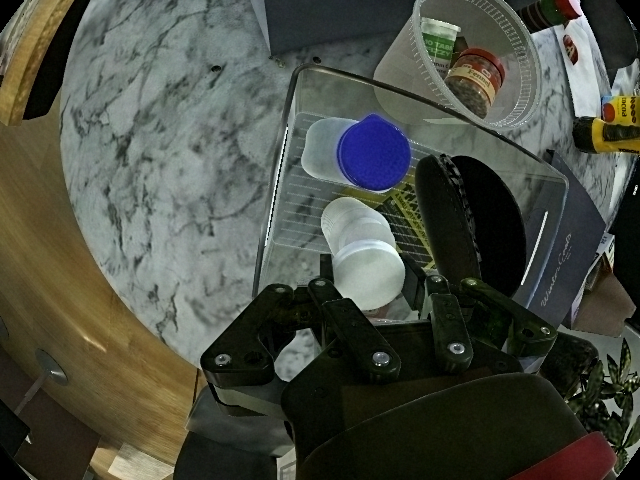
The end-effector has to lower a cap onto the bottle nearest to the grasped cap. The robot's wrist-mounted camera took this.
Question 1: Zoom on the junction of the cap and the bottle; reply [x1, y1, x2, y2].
[260, 170, 410, 320]
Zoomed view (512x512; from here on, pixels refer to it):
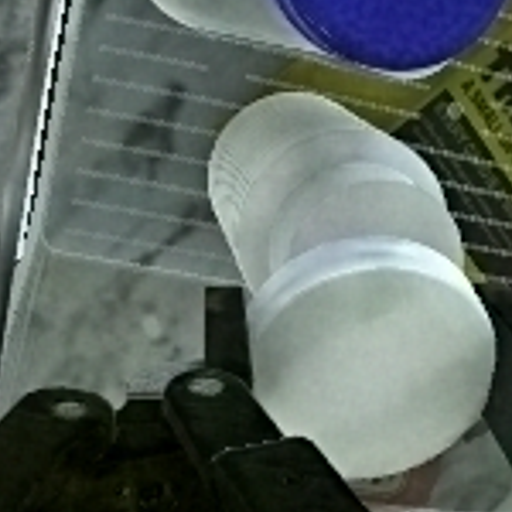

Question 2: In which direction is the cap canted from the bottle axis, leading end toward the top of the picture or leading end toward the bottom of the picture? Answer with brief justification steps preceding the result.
Leading end at (361, 347)
10 mm back along its center line: (370, 378)
If it were straight, that would be at (376, 370)
The difference has a component of 8.4 px toward the bottom of the picture
At about 5.12 px/mm, that's 8.4 / 5.12 = 1.6 mm
Its tail end leans asin(1.6 / 10) = 9° that way, so its leading end points toward the top of the picture
Answer: up

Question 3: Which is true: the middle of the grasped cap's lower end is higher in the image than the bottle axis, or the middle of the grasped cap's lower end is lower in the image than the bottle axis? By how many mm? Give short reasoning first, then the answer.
Leading end at (361, 347), bottle at (375, 271)
Gap along the axis ≈ 28.5 mm
Pushed straight on, it lands at (325, 292)
Its miss has a component of 19.3 px toward the bottom of the picture
Scale that way ≈ 4.38 px/mm
Offset = 19.3 / 4.38 = 4.4 mm
Answer: lower, 4.4 mm
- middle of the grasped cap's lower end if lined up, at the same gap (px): (419, 322)
